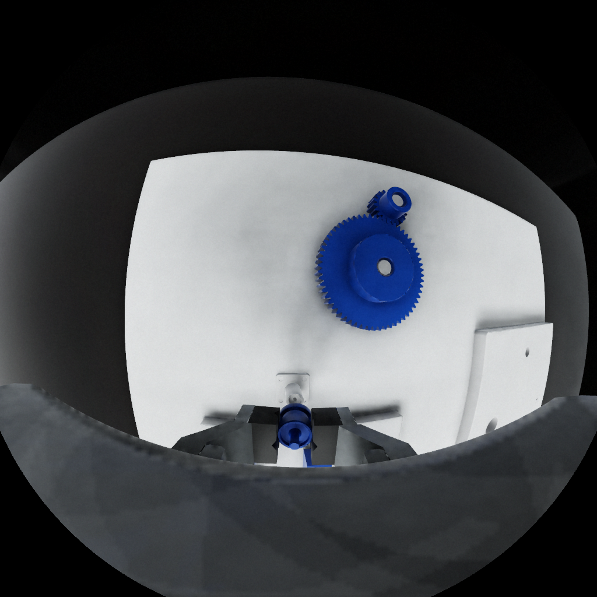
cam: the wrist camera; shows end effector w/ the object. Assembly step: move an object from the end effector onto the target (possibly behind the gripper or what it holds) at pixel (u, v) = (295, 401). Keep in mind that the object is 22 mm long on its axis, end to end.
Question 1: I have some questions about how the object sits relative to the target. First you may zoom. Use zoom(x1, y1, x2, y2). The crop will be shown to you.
zoom(240, 360, 340, 460)
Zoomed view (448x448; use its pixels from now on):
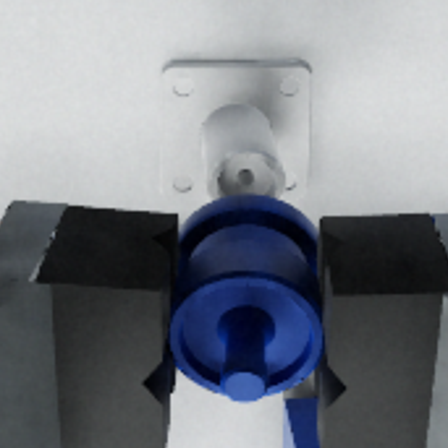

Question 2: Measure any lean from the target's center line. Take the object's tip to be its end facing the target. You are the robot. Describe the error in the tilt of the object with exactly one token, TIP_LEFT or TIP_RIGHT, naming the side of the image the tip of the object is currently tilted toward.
TIP_RIGHT

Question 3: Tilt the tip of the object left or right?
Left

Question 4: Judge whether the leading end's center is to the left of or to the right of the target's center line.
Left

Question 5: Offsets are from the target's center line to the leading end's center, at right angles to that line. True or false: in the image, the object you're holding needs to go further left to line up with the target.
False

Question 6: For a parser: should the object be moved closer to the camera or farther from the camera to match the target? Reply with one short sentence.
It should be moved closer to the camera.

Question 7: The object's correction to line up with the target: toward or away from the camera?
Toward
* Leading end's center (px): [248, 257]
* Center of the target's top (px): [247, 185]
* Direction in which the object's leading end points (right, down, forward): [0.00, 0.03, 1.00]
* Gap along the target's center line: 9.7 mm
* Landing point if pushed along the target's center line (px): [240, 216]
